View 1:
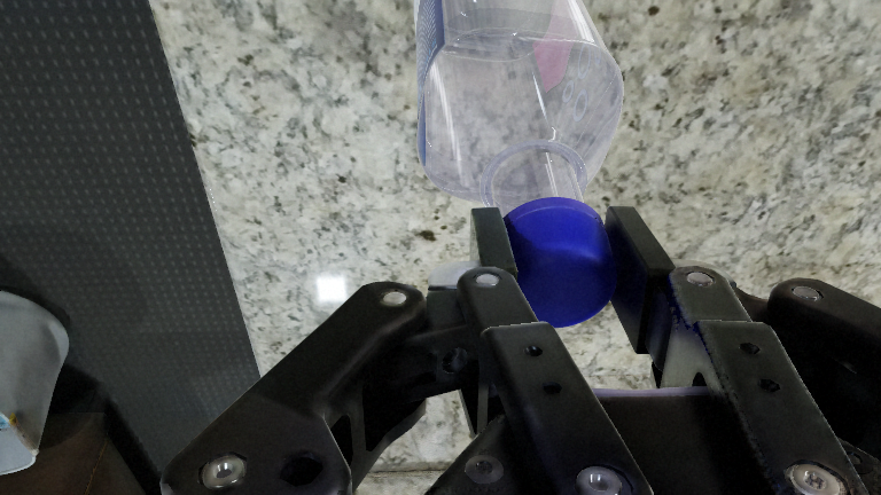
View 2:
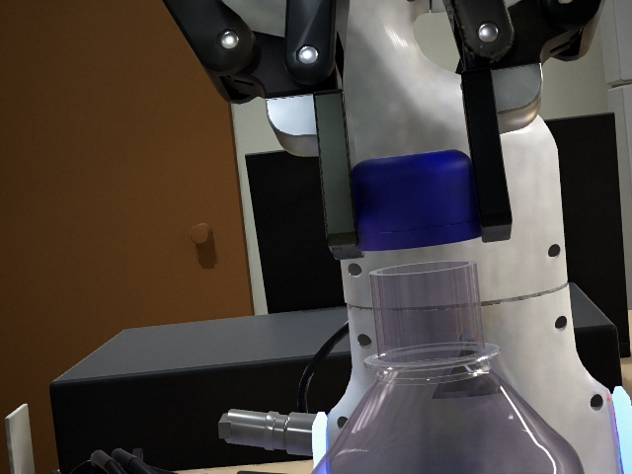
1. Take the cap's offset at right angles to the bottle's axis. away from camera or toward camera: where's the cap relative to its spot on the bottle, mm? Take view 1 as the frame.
toward camera, 1.9 mm
